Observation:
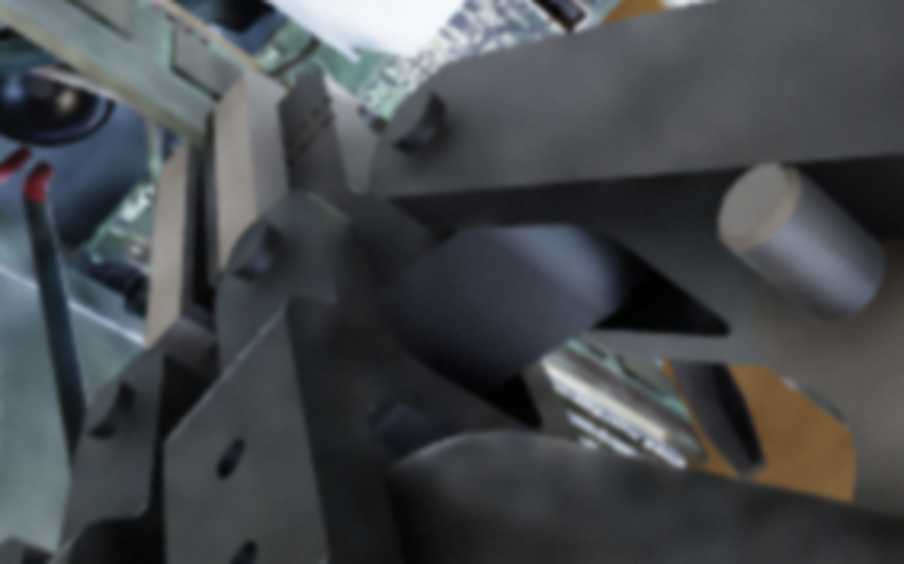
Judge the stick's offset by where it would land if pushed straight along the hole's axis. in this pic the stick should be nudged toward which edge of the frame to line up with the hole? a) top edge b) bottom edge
a
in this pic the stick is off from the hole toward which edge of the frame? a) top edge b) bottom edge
b
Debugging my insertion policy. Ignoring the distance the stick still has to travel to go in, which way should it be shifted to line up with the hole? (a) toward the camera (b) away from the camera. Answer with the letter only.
a
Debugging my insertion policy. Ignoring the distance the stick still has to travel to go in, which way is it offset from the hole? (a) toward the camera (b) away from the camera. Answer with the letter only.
b
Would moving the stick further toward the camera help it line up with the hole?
Yes
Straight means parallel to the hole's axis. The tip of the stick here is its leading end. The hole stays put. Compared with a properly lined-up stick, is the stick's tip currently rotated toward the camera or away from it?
The tip is rotated 2° toward the camera.
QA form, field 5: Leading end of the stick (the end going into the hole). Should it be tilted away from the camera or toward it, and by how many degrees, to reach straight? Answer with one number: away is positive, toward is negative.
2°
